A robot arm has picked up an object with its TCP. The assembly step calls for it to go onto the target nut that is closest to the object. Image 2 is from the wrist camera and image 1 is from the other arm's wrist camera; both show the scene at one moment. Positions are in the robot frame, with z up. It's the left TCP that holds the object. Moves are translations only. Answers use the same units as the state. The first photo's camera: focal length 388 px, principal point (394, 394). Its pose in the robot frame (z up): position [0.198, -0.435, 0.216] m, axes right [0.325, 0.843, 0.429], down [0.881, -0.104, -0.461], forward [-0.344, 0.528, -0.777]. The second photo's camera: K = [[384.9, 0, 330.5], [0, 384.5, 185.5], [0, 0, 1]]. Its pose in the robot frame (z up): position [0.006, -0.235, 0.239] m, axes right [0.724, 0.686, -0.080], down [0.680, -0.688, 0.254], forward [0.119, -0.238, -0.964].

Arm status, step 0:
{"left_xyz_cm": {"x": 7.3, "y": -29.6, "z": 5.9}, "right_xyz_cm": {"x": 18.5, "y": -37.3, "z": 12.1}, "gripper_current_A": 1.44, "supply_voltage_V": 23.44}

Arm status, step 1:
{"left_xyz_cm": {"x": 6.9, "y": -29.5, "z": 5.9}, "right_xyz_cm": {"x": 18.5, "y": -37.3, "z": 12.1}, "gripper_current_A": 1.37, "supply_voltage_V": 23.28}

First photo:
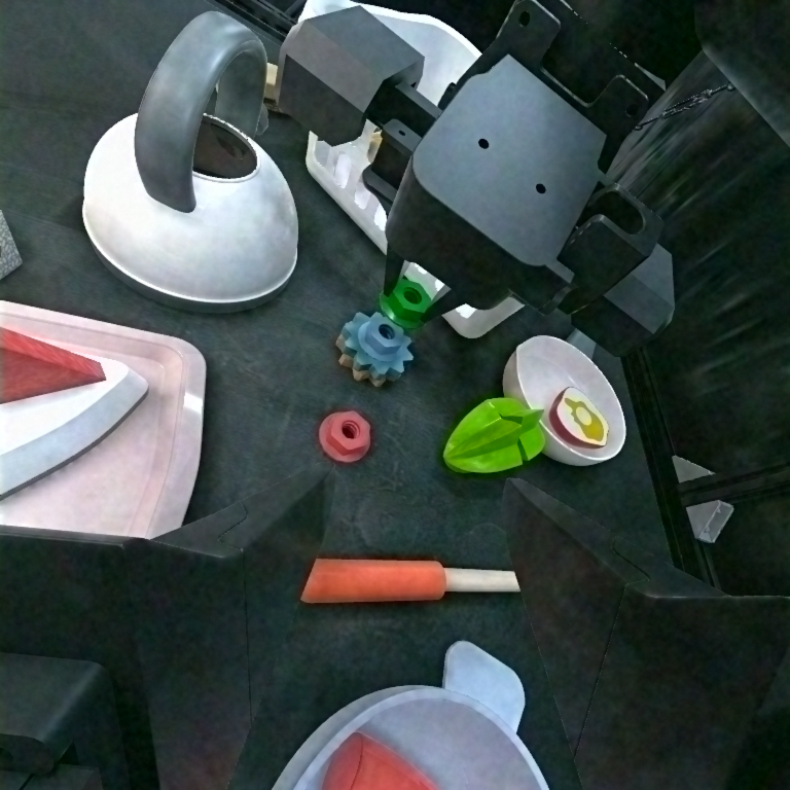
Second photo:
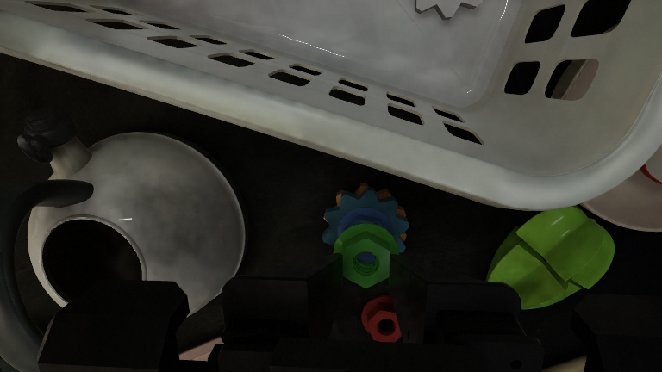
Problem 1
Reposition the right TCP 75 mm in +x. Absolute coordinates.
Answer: {"x": 26.0, "y": -37.3, "z": 12.1}
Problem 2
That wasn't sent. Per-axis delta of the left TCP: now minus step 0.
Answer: {"x": -0.4, "y": 0.1, "z": 0.0}
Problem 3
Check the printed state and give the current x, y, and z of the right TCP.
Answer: {"x": 18.5, "y": -37.3, "z": 12.1}
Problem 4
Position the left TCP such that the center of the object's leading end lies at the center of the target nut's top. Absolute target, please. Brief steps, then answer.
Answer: Now at {"x": 6.9, "y": -29.5, "z": 5.9}
Move by {"x": 0.2, "y": -0.2, "z": -2.2}
x: 6.9 + 0.2 = 7.1
y: -29.5 - 0.2 = -29.7
z: 5.9 - 2.2 = 3.7
Final answer: {"x": 7.1, "y": -29.7, "z": 3.7}
